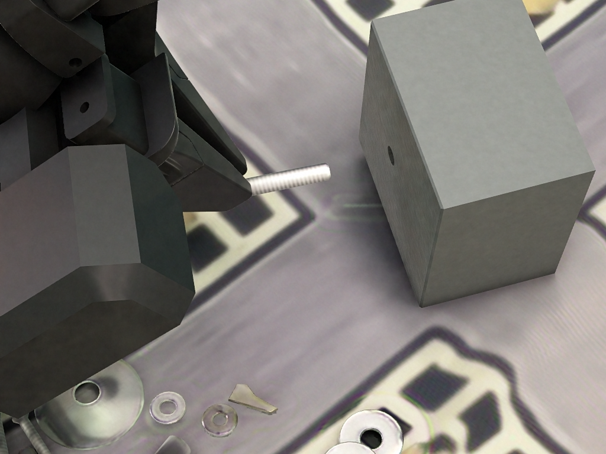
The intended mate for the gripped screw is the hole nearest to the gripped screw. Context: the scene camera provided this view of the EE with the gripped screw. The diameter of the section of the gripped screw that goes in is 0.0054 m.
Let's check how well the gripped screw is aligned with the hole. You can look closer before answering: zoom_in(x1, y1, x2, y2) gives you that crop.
zoom_in(210, 50, 420, 260)
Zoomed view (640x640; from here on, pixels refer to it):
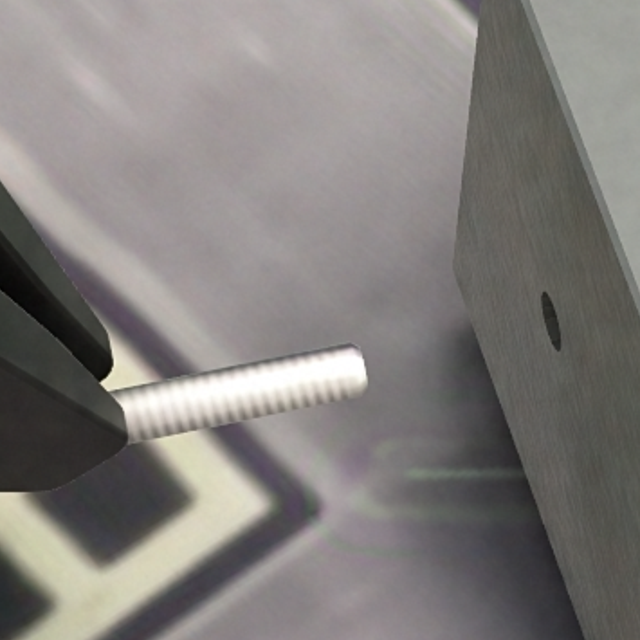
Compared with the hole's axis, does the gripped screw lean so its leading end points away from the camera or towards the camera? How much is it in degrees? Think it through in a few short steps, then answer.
If it were straight, the gripped screw would be seen about 80° from end-on
It's seen about 88° from end-on
Its rear end leans 88 - 80 = 8° away from the camera, so its leading end points towards the camera
=> Towards, 8°
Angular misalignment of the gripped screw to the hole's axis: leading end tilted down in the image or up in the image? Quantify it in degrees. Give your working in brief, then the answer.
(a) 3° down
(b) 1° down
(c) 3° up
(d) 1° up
Leading end at (363, 367)
20 mm back along its center line: (163, 408)
If it were straight, that would be at (166, 416)
The difference has a component of 8.9 px up in the image
At about 10.27 px/mm, that's 8.9 / 10.27 = 0.9 mm
Its rear end leans asin(0.9 / 20) = 3° that way, so its leading end points down in the image
=> a
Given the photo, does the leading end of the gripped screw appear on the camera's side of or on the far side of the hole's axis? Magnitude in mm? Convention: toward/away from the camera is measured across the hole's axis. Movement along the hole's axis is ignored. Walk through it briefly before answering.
Leading end at (363, 367), hole at (551, 321)
Gap along the axis ≈ 18.5 mm
Pushed straight in, it lands at (543, 322)
Its miss has a component of 7.7 px away from the camera
Scale that way ≈ 2.15 px/mm
Offset = 7.7 / 2.15 = 3.6 mm
=> Far side, 3.6 mm
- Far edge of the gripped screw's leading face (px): (362, 367)
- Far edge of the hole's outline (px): (544, 322)
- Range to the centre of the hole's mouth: 45.8 cm
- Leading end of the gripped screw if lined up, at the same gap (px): (370, 366)
